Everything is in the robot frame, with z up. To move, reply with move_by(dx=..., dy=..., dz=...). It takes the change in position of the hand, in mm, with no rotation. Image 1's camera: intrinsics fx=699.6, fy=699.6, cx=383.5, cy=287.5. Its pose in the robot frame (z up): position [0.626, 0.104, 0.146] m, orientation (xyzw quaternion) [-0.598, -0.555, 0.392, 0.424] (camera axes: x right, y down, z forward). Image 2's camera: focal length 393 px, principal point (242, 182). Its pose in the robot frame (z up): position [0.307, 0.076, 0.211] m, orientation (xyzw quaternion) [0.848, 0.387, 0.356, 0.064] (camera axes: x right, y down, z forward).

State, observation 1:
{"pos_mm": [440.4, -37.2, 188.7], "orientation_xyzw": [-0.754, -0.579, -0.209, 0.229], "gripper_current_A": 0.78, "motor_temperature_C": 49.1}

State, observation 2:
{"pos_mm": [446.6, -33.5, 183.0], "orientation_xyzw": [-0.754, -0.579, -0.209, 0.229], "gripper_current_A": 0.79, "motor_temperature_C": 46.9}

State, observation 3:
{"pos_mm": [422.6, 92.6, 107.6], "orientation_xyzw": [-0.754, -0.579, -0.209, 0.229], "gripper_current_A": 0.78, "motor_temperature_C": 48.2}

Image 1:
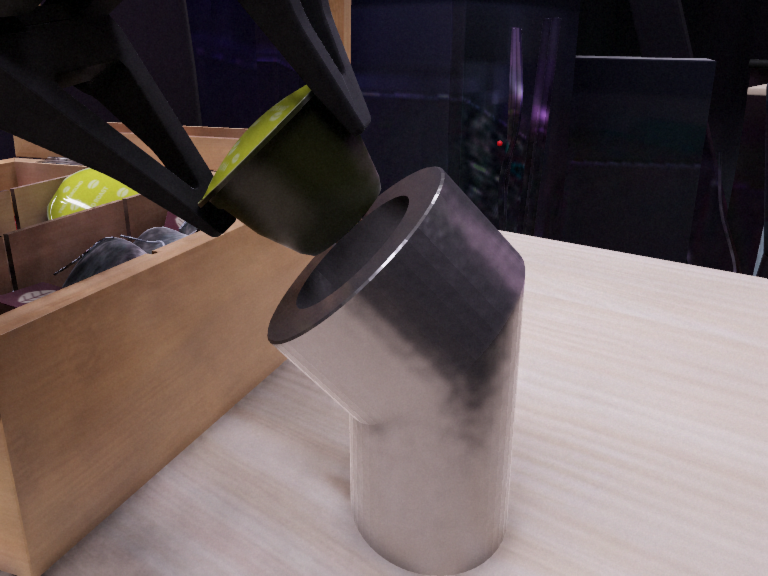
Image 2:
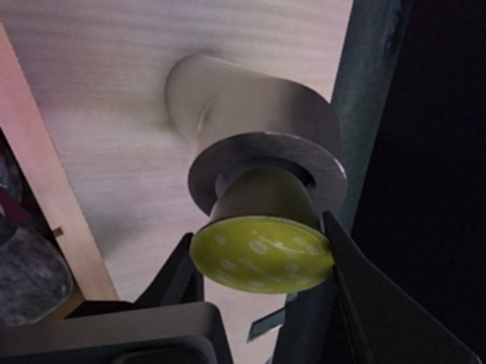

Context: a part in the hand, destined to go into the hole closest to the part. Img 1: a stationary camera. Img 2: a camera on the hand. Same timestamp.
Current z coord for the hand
107.6 mm
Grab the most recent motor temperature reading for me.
48.2 C
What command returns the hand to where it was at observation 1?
move_by(dx=17.8, dy=-129.8, dz=81.1)
